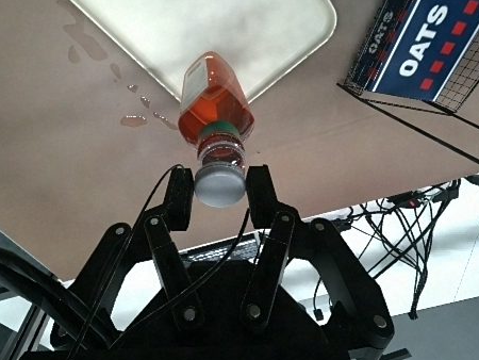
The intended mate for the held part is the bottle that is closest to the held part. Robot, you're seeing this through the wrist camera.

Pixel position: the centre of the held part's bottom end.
(219, 180)

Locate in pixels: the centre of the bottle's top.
(223, 172)

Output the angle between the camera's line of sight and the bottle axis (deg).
41°

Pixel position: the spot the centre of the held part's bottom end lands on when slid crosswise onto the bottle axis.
(224, 177)

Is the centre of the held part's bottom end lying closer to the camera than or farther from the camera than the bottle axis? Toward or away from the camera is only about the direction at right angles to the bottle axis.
farther

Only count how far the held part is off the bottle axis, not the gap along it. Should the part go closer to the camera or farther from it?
Closer

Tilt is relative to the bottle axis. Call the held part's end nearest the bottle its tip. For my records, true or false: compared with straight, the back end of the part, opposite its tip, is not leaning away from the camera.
False

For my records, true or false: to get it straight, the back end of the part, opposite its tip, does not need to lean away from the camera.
True

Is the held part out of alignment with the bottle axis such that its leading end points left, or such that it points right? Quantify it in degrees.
right, 4°

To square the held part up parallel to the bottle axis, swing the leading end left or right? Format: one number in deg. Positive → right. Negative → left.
-4
